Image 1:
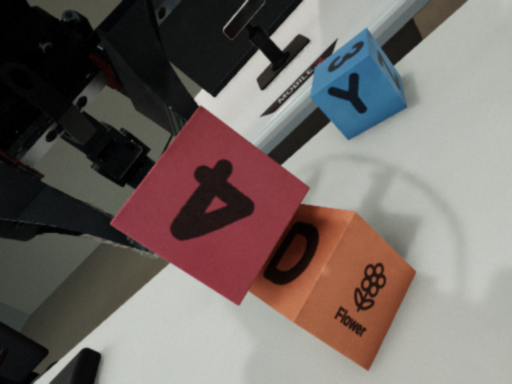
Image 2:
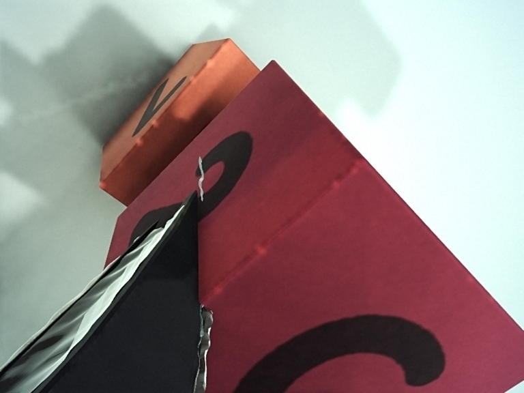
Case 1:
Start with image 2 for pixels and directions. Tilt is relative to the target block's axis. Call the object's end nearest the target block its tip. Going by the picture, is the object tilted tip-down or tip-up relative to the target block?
tip-up

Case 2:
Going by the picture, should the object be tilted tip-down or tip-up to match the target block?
tip-down

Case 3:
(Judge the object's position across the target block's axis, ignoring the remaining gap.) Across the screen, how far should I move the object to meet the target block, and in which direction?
3.4 mm to the left

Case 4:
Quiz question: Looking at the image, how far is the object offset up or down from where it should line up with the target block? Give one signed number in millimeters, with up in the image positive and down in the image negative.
-4.5 mm

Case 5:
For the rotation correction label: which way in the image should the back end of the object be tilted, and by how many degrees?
Right, 10°
